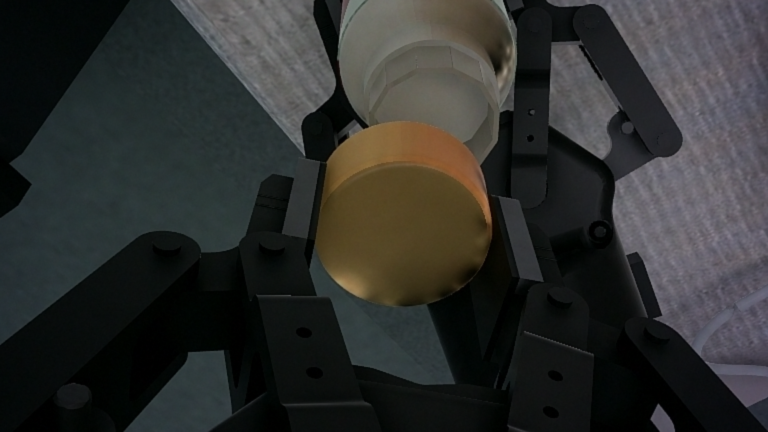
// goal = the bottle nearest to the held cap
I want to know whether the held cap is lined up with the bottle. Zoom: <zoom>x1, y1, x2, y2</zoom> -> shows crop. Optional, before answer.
<zoom>230, 0, 610, 380</zoom>
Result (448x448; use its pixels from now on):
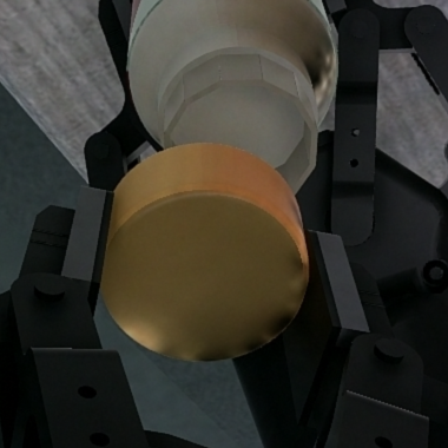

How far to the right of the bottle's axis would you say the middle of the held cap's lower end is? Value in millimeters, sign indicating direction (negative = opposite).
-9.3

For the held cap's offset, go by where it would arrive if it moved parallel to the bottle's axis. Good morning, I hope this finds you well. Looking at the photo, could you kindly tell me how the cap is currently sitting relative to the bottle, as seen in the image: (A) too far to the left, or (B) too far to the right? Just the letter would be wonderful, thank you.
A

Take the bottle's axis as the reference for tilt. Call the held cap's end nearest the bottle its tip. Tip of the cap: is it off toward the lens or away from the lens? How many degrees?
Away from the lens, 3°

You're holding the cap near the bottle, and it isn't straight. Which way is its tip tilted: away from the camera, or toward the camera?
away

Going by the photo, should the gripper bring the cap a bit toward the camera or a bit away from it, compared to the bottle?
A bit toward the camera, 4.8 mm.

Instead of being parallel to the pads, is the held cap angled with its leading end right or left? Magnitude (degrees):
0°

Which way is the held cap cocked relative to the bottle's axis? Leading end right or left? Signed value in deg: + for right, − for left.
0

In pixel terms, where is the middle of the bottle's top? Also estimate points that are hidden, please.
[240, 150]

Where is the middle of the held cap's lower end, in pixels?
[202, 232]

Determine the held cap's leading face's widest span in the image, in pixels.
198 px

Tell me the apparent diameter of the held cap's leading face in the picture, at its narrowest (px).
170 px

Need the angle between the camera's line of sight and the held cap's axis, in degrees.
30°

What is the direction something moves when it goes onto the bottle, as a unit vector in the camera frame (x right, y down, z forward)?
[0.00, -0.57, 0.82]

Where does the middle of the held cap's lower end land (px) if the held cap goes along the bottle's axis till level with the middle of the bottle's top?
[200, 172]
